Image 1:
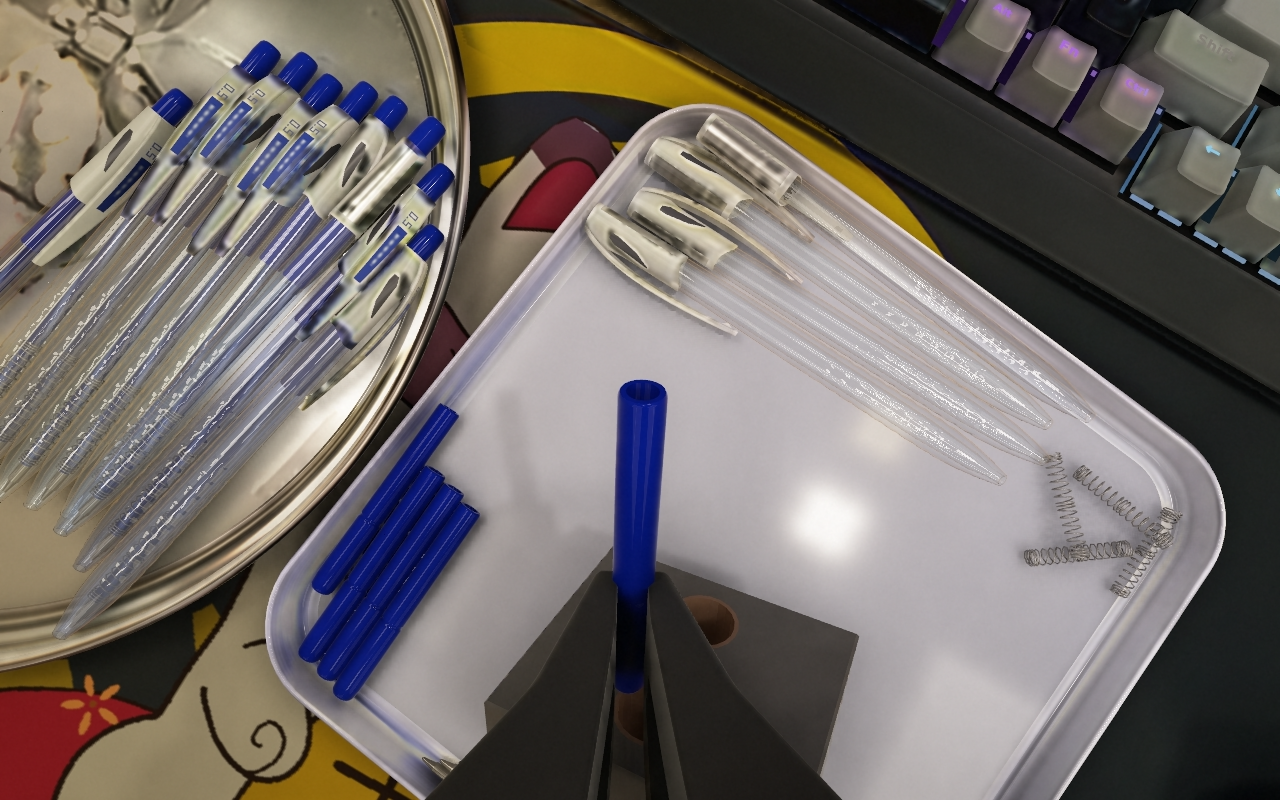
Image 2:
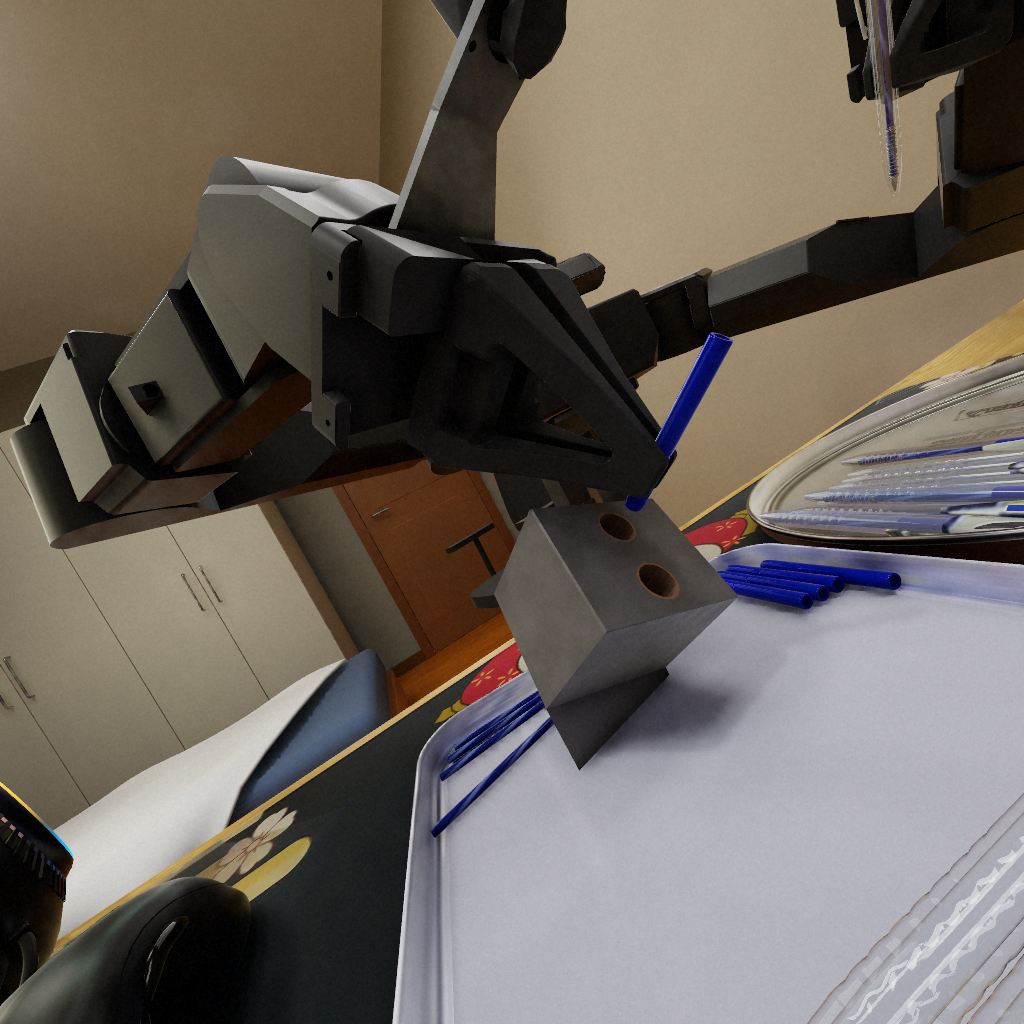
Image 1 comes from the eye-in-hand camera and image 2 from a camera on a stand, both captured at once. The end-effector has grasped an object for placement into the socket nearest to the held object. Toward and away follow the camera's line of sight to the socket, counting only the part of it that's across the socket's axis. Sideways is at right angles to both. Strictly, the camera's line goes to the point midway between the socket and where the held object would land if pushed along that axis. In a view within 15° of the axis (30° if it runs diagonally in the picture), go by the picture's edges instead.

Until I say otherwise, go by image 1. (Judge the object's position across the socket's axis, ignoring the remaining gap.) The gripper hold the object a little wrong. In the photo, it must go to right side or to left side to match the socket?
Right side

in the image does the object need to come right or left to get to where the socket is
right

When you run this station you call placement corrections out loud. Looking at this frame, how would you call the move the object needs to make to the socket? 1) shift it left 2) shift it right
2

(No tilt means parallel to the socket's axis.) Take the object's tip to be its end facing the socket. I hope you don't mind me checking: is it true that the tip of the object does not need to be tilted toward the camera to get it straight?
No

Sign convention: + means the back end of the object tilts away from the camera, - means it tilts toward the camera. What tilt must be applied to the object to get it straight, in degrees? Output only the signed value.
+3.8
